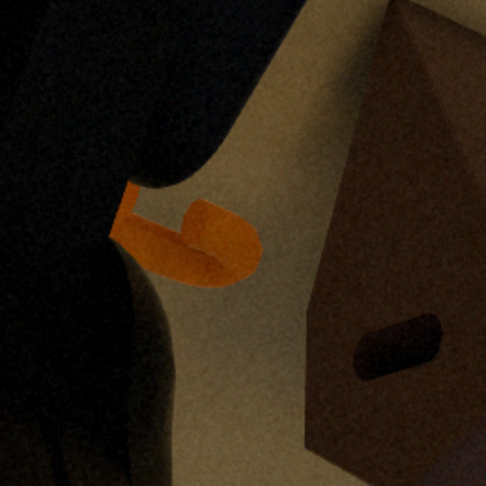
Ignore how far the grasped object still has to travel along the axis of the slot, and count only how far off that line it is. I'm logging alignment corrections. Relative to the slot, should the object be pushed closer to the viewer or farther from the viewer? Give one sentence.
It should be pushed closer to the viewer.
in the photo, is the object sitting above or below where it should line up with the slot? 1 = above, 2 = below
1
